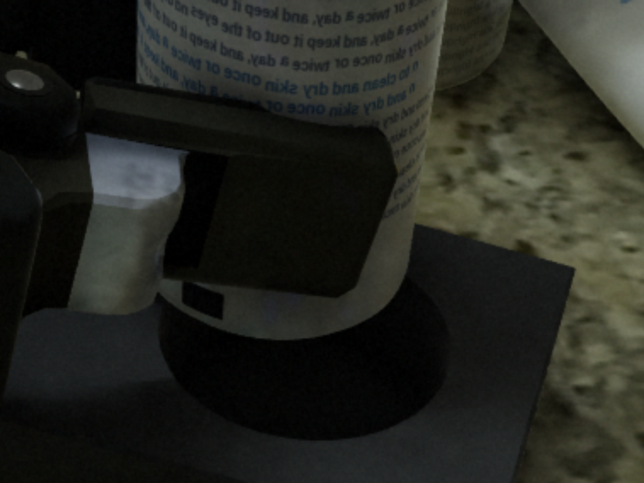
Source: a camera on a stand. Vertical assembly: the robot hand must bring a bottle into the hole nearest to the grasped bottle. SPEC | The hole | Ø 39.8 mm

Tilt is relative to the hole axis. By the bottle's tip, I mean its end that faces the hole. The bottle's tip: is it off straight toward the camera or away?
Toward, by 3°.

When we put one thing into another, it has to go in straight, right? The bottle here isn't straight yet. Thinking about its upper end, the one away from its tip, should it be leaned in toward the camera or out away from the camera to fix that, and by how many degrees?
In toward the camera, 3 degrees.

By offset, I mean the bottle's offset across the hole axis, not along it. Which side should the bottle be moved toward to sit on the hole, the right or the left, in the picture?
right

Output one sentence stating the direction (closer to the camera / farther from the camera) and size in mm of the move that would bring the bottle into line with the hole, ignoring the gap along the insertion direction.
Move it 12 mm closer to the camera.

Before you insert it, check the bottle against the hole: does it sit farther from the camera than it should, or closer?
Farther

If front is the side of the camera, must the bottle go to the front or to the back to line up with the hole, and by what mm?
To the front, 12 mm.
